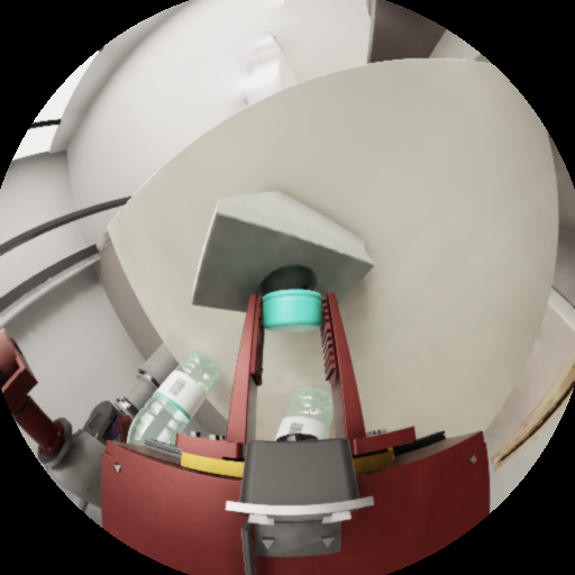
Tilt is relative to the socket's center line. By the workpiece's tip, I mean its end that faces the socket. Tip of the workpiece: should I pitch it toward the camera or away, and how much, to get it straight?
Away, 21°

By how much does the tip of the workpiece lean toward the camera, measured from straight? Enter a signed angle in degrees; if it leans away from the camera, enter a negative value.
21°

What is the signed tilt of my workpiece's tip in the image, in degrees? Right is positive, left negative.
14°

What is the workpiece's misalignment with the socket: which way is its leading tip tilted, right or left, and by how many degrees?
Right, 14 degrees

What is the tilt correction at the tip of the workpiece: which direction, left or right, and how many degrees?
Left, 14°
